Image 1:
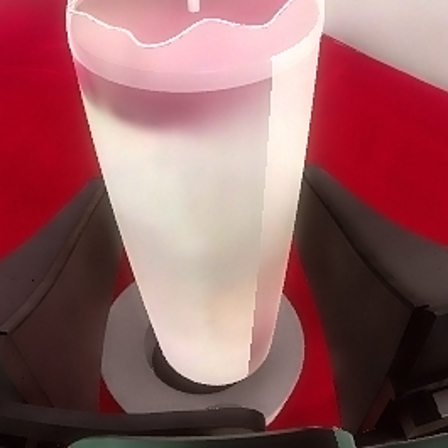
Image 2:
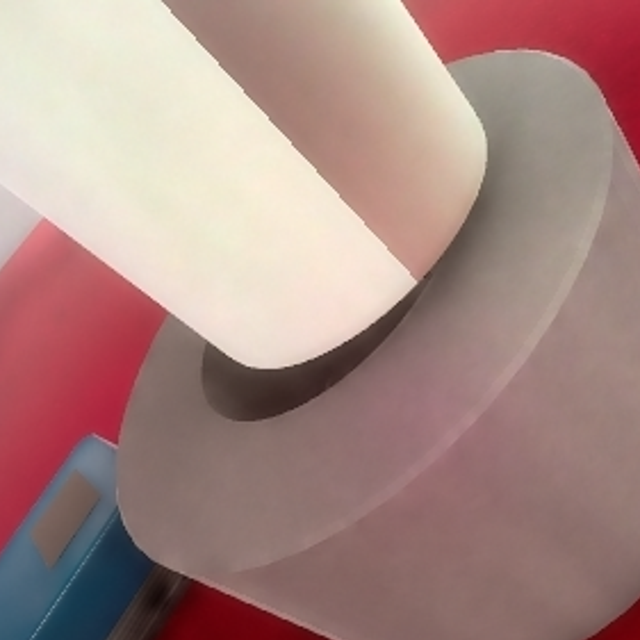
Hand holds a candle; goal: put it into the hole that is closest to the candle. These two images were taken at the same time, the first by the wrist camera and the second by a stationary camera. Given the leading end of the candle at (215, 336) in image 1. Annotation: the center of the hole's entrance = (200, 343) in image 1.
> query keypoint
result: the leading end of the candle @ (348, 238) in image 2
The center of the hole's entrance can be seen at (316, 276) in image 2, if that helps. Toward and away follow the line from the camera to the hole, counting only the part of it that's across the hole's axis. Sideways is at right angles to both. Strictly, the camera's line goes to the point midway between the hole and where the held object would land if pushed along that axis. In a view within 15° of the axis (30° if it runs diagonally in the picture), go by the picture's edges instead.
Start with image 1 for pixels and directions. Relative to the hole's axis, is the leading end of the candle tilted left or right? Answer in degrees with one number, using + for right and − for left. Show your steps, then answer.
Leading end at (215, 336)
50 mm back along its center line: (212, 285)
If it were straight, that would be at (212, 289)
The difference has a component of 0.1 px right
At about 2.89 px/mm, that's 0.1 / 2.89 = 0.0 mm
Its tail end leans asin(0.0 / 50) = 0° that way
Final answer: 0
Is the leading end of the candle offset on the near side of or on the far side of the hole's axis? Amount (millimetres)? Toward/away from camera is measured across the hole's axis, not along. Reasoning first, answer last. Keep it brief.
Image 1: leading end at (215, 336), hole at (200, 343)
Image 2: leading end at (348, 238), hole at (316, 276)
Let g be the gap along the axis, d the offset away from image 1's camera, and s the offset to the right in image 1
s ≈ 6.9 mm
In image 1 it looks 2.3 mm out along the axis: 0.33 g + 0.94 d - 0.05 s = 2.3
In image 2 it looks 0.4 mm out along the axis: 0.9 g + 0.39 d - 0.18 s = 0.4
Solving: g = 0.7 mm, d = 2.6 mm
Final answer: 2.6 mm to the far side
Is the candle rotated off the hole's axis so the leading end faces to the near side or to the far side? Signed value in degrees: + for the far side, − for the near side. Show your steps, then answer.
Leading end at (215, 336)
50 mm back along its center line: (212, 285)
If it were straight, that would be at (212, 289)
The difference has a component of 3.4 px to the far side
At about 2.45 px/mm, that's 3.4 / 2.45 = 1.4 mm
Its tail end leans asin(1.4 / 50) = 2° that way, so its leading end points to the near side
Final answer: -2
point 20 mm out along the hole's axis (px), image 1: (197, 327)
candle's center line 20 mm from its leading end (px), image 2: (246, 130)
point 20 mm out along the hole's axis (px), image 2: (211, 178)
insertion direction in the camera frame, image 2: [0.58, 0.51, 0.63]
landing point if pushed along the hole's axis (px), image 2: (352, 241)
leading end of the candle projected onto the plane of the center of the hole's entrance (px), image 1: (215, 336)
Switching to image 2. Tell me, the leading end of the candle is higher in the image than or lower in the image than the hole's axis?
higher
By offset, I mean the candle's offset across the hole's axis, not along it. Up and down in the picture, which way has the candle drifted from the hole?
Up
